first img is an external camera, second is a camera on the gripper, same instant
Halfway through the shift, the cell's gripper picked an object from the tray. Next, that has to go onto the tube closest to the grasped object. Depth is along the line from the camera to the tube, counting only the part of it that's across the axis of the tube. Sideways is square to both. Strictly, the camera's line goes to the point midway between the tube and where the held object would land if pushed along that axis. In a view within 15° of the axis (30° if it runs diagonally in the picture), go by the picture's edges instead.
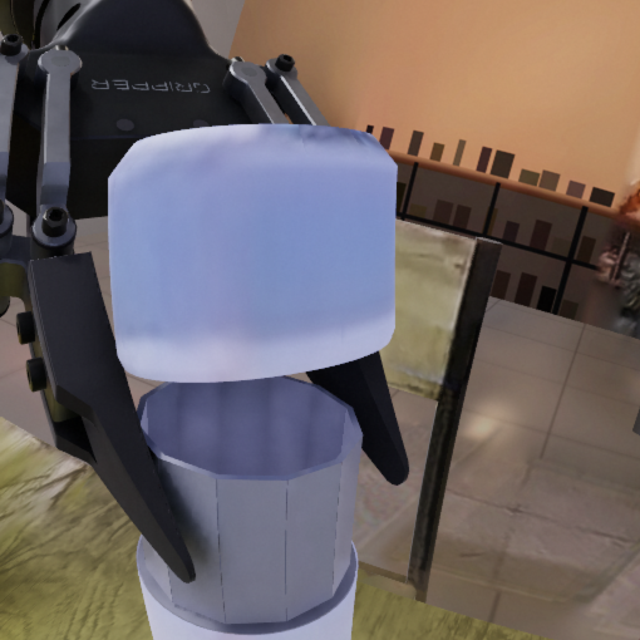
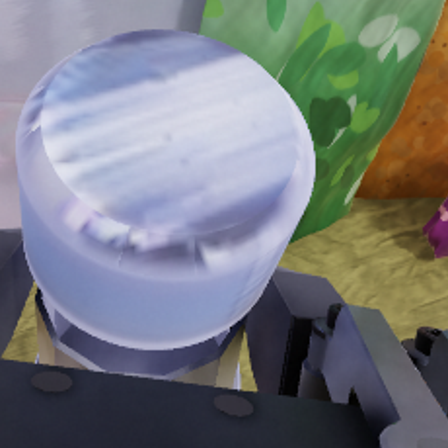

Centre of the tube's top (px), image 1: [247, 416]
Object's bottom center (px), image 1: [256, 343]
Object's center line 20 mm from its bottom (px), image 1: [251, 228]
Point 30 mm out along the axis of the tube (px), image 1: [263, 258]
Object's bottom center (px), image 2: [151, 226]
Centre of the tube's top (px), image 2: [144, 283]
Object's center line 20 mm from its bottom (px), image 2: [162, 171]
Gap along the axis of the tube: 15 mm
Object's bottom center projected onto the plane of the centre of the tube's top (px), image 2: [148, 276]
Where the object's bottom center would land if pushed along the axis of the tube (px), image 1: [250, 421]

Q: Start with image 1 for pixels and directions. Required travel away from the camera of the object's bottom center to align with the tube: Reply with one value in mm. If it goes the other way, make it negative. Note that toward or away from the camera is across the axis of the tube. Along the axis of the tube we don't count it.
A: 2

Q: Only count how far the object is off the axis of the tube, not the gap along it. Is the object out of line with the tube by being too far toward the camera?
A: Yes

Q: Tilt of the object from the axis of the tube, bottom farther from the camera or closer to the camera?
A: Closer

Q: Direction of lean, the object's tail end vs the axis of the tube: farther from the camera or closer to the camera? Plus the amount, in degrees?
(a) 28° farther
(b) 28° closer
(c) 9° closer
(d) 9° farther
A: d

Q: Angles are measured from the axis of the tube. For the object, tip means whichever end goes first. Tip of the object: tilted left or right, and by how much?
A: Right by 10°

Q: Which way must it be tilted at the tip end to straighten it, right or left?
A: left

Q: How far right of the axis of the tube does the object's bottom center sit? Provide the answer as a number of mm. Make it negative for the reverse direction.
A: 1

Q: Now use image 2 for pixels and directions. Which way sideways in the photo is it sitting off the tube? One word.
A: right

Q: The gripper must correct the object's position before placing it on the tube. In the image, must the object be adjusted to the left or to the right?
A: To the left
